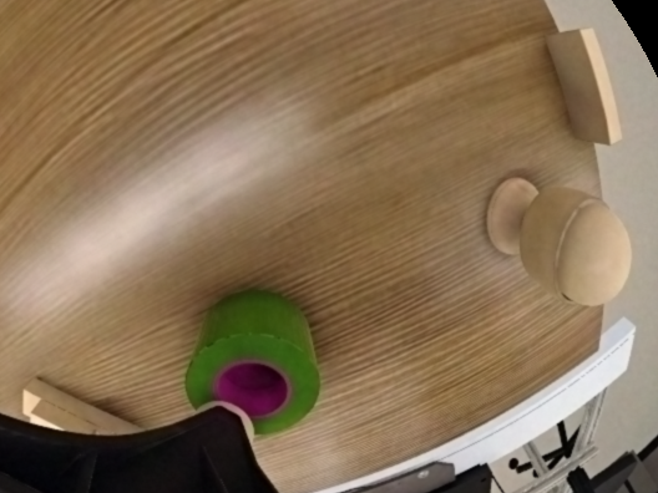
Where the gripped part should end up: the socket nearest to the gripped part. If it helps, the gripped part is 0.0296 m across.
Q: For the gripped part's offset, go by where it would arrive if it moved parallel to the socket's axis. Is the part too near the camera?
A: No

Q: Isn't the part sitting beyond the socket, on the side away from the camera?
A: Yes

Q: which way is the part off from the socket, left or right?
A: left

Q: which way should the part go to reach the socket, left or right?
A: right

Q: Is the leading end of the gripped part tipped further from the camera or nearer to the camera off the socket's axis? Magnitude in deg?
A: 15.7 degrees further

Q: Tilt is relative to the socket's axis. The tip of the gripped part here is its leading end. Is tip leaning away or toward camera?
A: away

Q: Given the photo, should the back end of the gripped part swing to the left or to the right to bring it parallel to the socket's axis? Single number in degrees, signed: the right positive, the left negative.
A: 11.0

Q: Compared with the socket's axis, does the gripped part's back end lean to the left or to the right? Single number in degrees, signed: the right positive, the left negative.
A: -11.0
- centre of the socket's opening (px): [252, 391]
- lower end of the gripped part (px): [222, 429]
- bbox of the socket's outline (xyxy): [217, 363, 287, 415]
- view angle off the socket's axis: 41.6 degrees
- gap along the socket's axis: 7.5 mm
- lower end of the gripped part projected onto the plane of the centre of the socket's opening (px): [224, 417]
